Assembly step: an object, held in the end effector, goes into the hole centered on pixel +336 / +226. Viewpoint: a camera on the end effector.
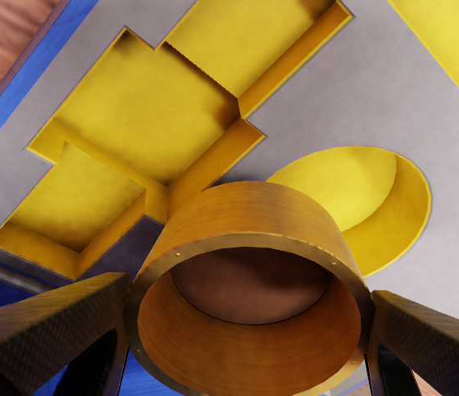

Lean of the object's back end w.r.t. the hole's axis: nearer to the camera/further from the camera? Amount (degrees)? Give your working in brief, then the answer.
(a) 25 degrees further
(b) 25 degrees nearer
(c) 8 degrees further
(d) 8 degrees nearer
If it were straight, the object would be seen about 48° from end-on
It's seen about 40° from end-on
Its back end leans 48 - 40 = 8° nearer to the camera, so its leading end points further from the camera
Answer: d
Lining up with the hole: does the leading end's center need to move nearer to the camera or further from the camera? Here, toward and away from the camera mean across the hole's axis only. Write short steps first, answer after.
Leading end at x=252, y=258, hole at x=336, y=226
Gap along the axis ≈ 13.3 mm
Pushed straight in, it lands at x=246, y=224
Its miss has a component of 24.5 px nearer to the camera
Scale that way ≈ 2.36 px/mm
Offset = 24.5 / 2.36 = 10.4 mm
Answer: further
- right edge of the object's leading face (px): x=344, y=241
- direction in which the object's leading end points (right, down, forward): [0.00, -0.55, 0.83]
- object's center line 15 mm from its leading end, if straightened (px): x=259, y=302
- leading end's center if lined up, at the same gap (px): x=348, y=259
